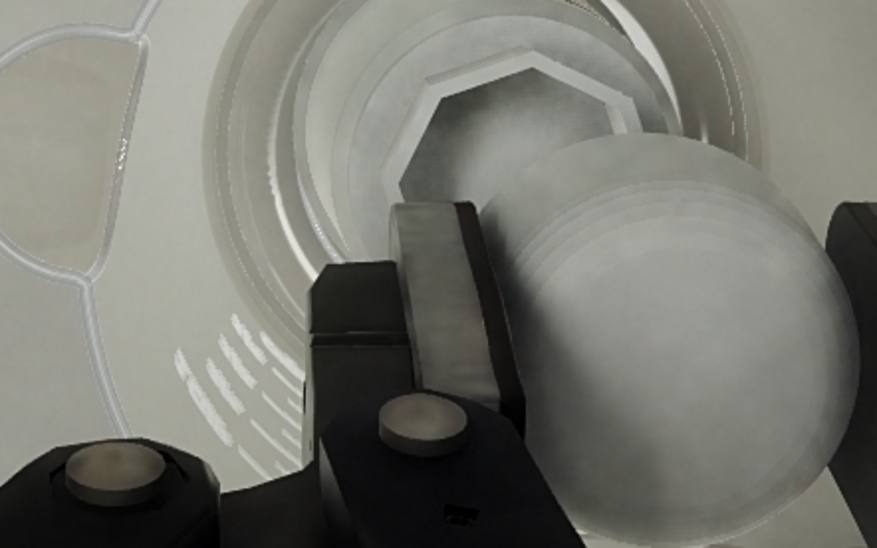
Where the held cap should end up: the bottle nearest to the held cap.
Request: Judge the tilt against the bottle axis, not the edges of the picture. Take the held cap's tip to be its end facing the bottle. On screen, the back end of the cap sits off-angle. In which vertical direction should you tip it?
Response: Up
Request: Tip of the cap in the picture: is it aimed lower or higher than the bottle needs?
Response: higher
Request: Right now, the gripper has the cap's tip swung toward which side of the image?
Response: Left
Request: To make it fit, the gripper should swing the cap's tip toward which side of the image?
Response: Right
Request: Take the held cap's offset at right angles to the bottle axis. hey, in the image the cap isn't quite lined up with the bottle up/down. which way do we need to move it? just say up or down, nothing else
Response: up
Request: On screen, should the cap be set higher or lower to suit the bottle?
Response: higher
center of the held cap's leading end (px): [636, 327]
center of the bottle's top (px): [523, 191]
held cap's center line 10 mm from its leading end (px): [661, 357]
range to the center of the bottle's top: 19.7 cm
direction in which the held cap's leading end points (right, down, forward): [0.03, -0.13, 0.99]
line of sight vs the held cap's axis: 17°
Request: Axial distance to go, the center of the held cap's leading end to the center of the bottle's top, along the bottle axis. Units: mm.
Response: Unclear when looking along the axis: about 15 to 36 mm. A side view would settle it.
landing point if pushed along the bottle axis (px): [595, 277]
